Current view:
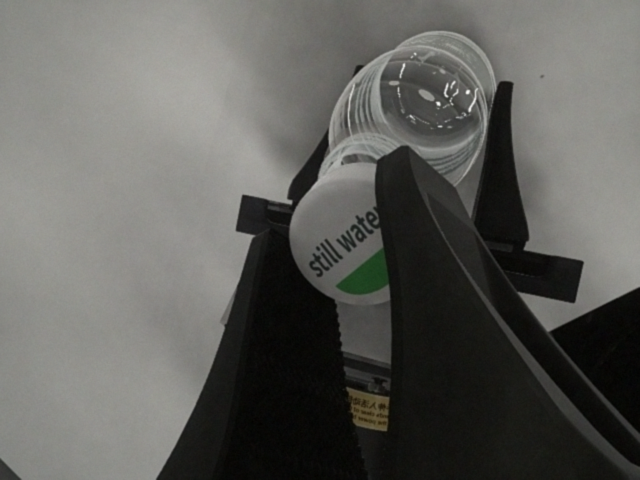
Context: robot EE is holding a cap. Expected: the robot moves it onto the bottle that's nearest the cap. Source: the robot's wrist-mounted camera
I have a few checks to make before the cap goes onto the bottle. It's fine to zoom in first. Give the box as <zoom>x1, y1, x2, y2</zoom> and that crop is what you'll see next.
<zoom>260, 80, 520, 340</zoom>
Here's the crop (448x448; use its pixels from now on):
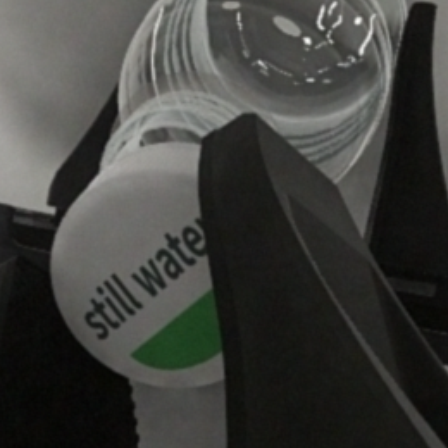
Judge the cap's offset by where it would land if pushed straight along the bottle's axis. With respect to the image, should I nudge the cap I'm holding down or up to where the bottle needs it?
down
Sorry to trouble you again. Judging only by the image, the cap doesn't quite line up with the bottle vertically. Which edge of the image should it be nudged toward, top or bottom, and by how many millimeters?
Bottom, 1.2 mm
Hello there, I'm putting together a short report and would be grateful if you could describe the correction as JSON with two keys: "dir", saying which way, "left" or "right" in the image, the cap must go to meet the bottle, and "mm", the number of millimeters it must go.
{"dir": "left", "mm": 8.1}
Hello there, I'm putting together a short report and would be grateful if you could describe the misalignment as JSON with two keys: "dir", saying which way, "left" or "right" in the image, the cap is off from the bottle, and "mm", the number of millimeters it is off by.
{"dir": "right", "mm": 8.1}
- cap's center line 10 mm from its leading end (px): (164, 281)
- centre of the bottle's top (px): (170, 193)
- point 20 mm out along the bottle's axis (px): (136, 238)
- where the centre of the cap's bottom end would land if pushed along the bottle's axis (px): (219, 191)
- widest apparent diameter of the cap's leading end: 227 px
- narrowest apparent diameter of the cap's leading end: 202 px
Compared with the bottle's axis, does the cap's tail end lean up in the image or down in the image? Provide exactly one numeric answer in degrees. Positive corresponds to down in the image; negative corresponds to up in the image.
0.8
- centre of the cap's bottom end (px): (182, 250)
